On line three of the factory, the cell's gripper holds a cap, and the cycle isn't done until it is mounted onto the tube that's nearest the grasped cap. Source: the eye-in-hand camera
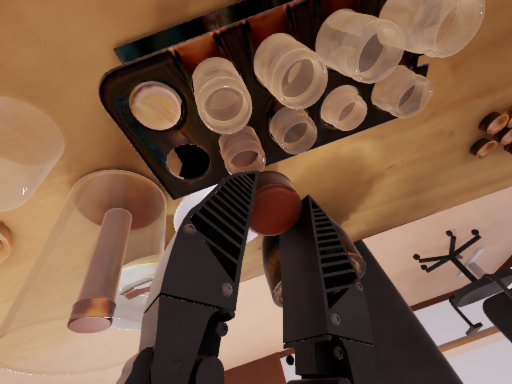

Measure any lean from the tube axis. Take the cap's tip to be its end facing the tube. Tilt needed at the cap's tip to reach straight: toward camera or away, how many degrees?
Toward, 14.8°
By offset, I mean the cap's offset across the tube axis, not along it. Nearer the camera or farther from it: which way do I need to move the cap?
Farther from it.
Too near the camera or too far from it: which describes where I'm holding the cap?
Too near the camera.
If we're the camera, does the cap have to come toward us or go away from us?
away from us
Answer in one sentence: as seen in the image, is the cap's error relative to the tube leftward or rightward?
Its error is rightward.
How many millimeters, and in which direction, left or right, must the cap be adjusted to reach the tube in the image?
4.1 mm, left
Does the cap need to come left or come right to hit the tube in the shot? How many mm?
Left, 4.1 mm
